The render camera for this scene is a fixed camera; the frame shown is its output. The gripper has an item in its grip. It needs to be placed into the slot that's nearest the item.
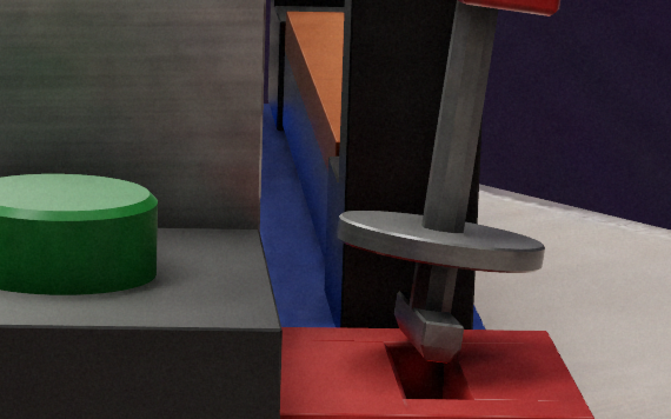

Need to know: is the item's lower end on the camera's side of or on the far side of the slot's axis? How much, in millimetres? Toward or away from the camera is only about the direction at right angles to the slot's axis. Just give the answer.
far side, 3.3 mm

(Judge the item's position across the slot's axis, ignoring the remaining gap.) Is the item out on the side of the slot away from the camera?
Yes

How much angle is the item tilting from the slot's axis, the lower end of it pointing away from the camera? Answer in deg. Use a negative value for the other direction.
-6

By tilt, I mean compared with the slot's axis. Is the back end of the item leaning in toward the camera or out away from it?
away

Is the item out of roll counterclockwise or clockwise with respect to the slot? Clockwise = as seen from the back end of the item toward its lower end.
counterclockwise

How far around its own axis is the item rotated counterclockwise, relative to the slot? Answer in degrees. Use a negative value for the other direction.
2

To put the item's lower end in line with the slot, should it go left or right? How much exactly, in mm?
right, 0.5 mm

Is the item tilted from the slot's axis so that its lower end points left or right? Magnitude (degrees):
left, 6°

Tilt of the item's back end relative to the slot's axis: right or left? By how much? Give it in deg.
right, 6°
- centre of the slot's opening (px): [427, 369]
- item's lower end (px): [424, 346]
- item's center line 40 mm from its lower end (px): [473, 30]
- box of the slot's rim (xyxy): [387, 342, 470, 398]
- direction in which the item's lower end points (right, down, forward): [-0.15, 0.98, 0.17]
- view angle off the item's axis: 81°
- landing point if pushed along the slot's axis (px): [423, 362]
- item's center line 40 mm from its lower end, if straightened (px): [437, 30]
